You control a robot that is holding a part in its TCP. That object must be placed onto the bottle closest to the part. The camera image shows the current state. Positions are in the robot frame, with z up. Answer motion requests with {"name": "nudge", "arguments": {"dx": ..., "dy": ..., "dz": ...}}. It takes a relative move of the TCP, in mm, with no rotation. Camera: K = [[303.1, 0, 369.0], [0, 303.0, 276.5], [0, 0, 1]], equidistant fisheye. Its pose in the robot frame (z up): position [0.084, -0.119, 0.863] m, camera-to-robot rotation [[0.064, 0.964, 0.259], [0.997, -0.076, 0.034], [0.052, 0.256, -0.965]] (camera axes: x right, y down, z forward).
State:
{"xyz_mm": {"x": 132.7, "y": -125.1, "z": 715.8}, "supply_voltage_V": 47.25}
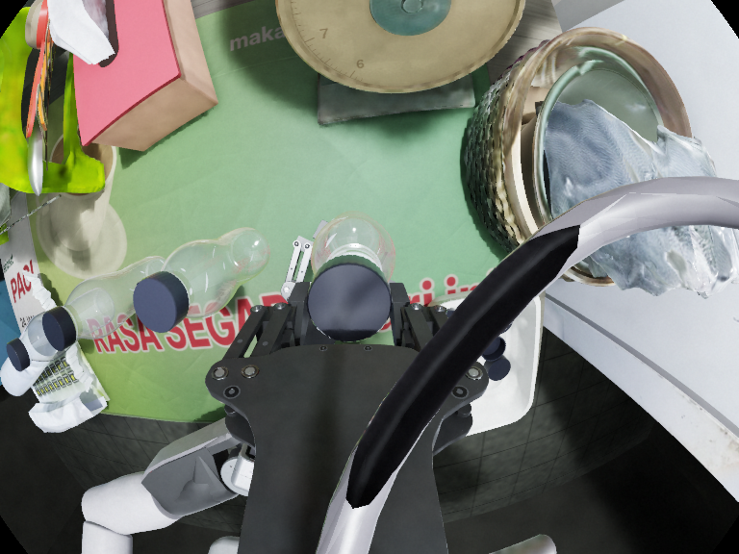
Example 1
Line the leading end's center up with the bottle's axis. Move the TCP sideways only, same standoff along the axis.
{"name": "nudge", "arguments": {"dx": -1.6, "dy": 1.9, "dz": 0.0}}
